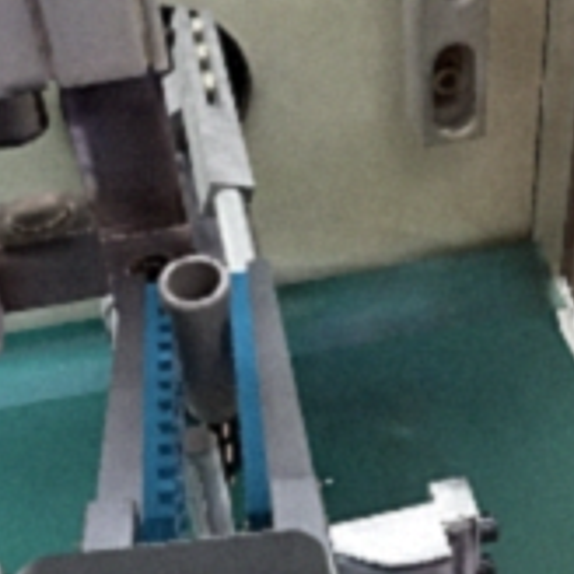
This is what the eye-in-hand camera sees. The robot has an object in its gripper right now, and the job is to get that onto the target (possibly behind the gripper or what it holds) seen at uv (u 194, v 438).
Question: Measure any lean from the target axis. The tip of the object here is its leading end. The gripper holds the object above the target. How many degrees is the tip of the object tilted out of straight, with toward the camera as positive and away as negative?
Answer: -6°
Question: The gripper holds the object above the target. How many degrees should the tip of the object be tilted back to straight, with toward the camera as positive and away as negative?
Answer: +6°
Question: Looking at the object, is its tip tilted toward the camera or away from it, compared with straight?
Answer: away
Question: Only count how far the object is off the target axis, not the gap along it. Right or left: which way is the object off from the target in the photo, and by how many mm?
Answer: Right, 5 mm
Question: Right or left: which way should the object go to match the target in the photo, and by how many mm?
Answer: Left, 5 mm
